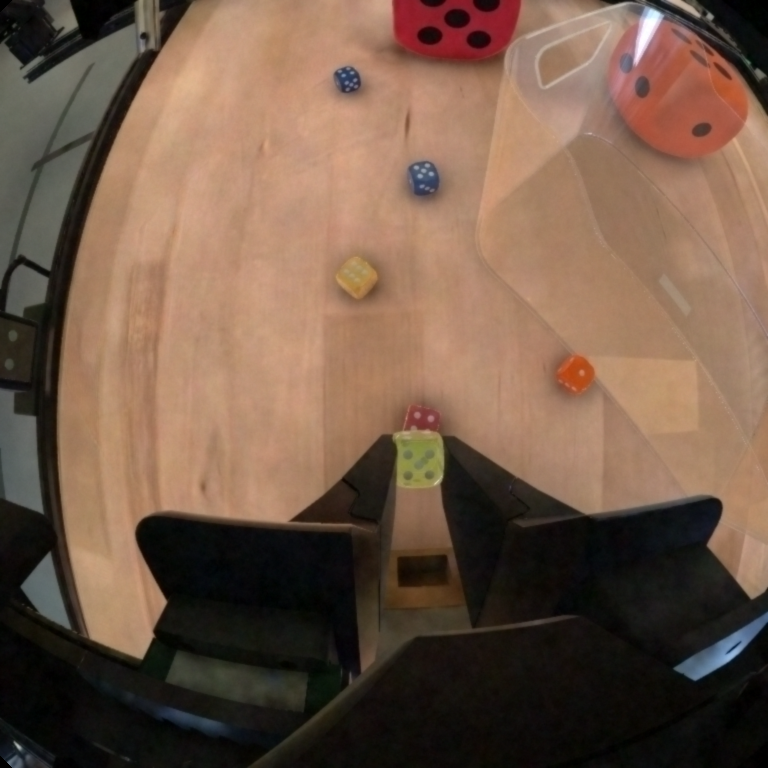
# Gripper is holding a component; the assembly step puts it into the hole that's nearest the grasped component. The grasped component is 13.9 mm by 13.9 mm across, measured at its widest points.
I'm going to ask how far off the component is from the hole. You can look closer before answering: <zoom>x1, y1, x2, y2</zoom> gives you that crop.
<zoom>300, 420, 550, 670</zoom>
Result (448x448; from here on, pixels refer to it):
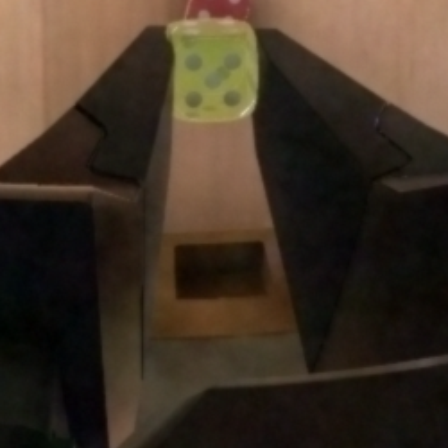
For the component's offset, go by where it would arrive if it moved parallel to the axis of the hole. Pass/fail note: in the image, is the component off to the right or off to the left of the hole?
Off to the left
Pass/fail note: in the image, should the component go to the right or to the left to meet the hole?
To the right
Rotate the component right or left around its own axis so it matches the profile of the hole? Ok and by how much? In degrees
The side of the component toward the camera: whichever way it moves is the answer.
Left, 1°
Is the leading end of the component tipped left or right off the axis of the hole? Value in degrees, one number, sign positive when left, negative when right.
1
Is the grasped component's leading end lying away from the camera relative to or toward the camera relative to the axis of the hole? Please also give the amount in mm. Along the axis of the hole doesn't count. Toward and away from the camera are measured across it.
Toward, 2.5 mm
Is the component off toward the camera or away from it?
toward
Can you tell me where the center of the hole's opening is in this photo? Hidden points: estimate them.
[222, 268]
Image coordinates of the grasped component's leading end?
[209, 108]
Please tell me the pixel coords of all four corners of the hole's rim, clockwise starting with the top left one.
[173, 244], [263, 240], [276, 294], [174, 300]
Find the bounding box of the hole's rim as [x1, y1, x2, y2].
[173, 240, 276, 300]
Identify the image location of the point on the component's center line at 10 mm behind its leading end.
[209, 50]
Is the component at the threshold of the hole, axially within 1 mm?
No
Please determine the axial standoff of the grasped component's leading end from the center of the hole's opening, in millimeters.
35.1 mm
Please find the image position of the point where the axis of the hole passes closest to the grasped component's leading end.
[223, 102]
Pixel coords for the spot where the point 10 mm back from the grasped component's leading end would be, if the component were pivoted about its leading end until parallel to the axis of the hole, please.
[208, 51]
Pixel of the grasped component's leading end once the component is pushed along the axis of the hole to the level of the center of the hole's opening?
[209, 276]
